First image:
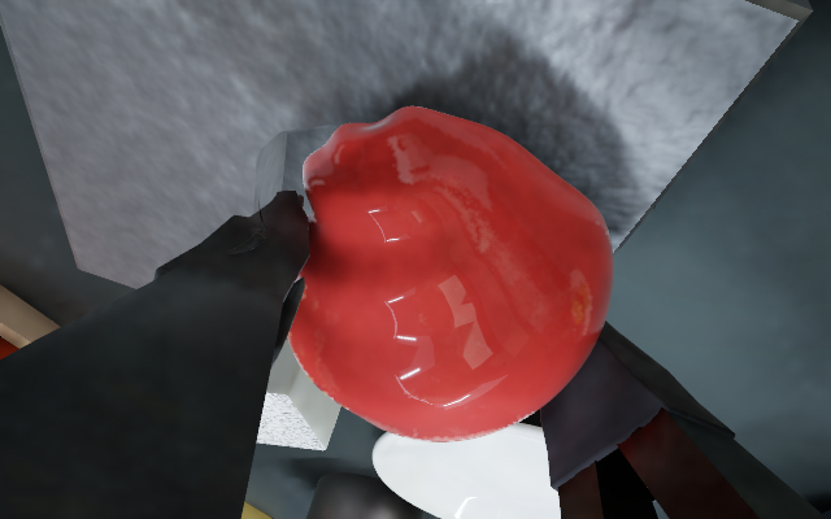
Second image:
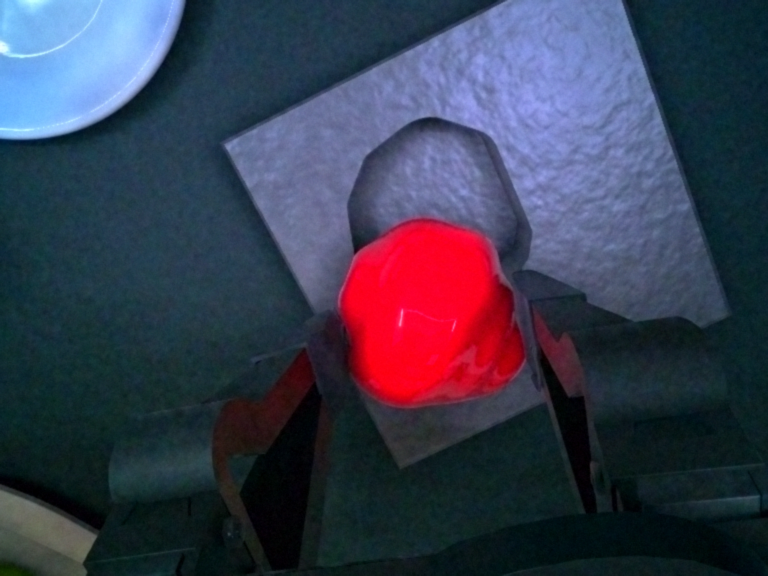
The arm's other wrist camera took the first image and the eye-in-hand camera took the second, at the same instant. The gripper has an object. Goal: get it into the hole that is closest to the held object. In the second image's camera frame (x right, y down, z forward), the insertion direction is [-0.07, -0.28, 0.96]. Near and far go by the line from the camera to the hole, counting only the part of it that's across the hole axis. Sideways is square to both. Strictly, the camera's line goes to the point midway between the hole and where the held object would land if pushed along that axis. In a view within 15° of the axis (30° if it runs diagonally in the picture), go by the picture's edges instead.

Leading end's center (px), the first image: (431,257)
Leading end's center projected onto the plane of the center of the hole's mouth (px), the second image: (427,297)
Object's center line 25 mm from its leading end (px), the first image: (436,389)
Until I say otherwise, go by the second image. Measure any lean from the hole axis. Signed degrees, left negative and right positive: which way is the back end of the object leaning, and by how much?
-13°
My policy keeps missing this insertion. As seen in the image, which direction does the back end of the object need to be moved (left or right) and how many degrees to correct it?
Right, 13 degrees
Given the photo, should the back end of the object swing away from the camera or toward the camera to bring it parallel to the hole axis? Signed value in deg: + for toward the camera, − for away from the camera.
5
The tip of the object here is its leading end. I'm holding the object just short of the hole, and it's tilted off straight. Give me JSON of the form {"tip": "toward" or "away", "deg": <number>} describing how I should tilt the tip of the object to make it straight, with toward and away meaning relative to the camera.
{"tip": "away", "deg": 5}
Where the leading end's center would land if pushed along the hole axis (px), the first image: (447,202)
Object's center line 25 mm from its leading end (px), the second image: (433,363)
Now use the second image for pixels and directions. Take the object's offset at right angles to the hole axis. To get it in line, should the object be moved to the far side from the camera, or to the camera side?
To the camera side, 17.9 mm.
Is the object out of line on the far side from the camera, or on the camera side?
On the far side from the camera, 17.9 mm.
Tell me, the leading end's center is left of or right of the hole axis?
Left
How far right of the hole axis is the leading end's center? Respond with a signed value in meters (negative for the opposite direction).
-0.0145
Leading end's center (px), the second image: (434,312)
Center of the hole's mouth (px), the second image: (440,220)
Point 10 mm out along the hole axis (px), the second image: (445,227)
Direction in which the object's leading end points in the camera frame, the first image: [-0.01, -0.70, 0.71]
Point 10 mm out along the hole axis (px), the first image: (346,282)
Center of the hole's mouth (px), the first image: (360,246)
